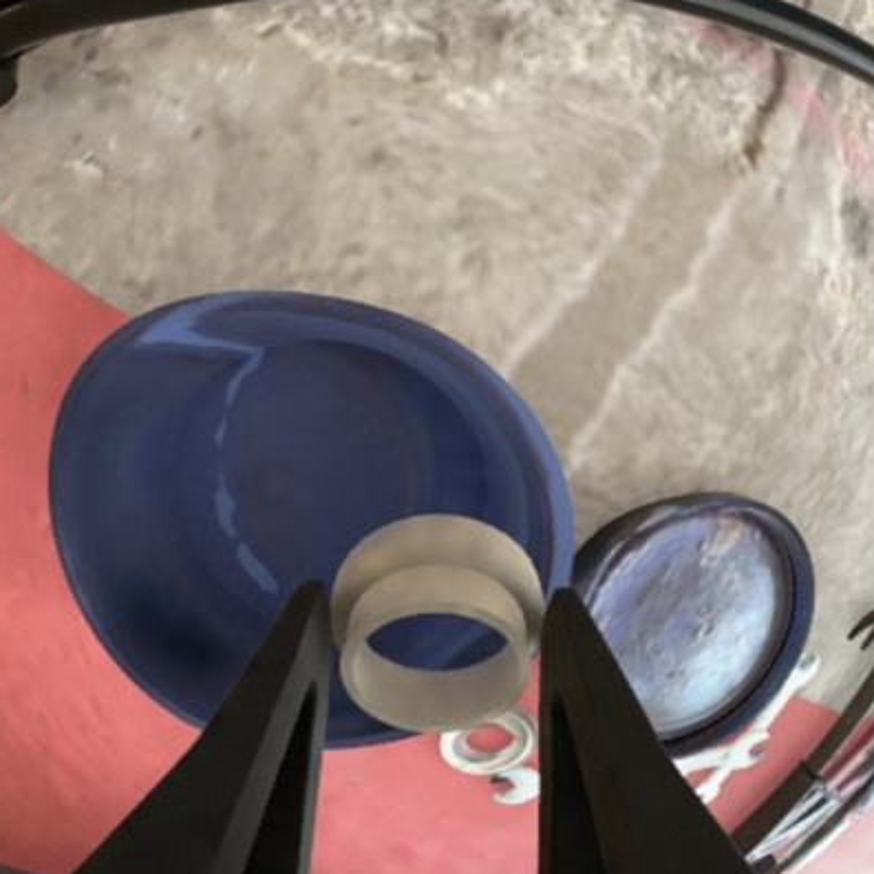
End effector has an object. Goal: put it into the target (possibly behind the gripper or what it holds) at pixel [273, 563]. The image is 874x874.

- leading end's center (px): (437,605)
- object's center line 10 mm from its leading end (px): (436,641)
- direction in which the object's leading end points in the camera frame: [0.07, -0.39, 0.92]
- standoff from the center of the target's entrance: 28.0 mm
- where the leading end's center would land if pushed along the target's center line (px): (436,543)
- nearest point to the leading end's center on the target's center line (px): (234,623)
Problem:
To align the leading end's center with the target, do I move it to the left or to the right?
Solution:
left
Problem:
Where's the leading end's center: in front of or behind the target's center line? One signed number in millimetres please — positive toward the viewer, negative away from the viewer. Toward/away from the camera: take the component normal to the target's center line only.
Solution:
+19.6
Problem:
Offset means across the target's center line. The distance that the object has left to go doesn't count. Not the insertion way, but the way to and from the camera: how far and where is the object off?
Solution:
19.6 mm too close to the camera
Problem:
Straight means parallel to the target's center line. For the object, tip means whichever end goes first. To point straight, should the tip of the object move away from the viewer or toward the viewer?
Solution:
away
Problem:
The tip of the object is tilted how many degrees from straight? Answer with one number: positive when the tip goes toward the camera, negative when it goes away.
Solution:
+7.2°
